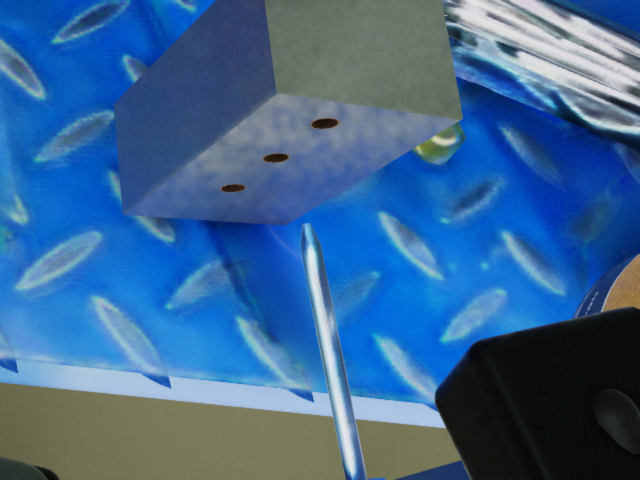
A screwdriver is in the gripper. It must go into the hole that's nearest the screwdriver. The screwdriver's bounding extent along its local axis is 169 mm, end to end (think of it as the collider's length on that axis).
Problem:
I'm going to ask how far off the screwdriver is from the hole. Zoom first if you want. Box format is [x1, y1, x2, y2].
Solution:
[170, 140, 390, 360]
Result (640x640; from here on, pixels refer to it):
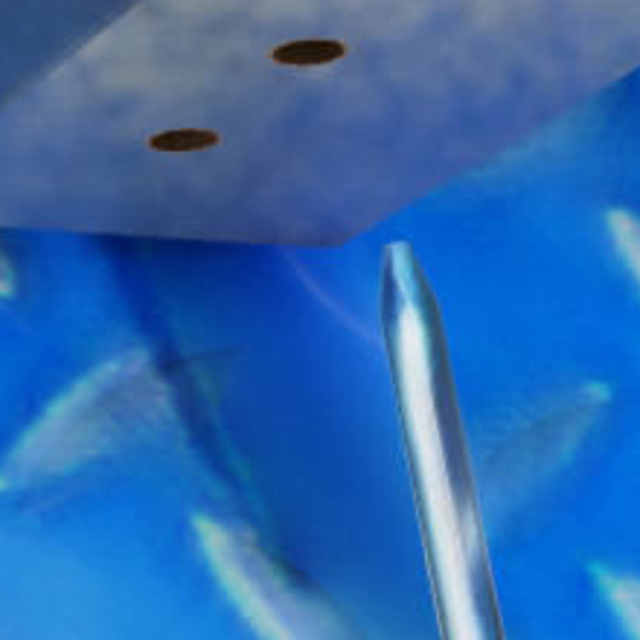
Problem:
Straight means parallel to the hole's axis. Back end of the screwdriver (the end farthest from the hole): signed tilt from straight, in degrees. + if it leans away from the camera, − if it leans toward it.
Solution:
11°
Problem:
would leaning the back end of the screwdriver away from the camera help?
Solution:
no
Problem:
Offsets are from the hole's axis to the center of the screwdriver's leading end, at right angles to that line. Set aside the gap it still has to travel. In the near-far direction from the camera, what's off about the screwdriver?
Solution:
It's too far from the camera.
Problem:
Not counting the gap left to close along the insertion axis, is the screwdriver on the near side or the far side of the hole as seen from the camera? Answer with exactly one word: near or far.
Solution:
far
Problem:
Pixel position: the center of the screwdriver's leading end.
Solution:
(395,242)
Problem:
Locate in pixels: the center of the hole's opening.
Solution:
(308,52)
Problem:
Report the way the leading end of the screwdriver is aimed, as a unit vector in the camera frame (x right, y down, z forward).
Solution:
[-0.20, -0.98, 0.08]
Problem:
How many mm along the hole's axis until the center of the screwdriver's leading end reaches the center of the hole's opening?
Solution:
18.2 mm
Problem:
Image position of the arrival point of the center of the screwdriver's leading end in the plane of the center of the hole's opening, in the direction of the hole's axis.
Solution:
(371,62)
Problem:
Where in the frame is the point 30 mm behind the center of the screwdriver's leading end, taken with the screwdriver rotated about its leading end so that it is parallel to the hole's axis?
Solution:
(437,554)
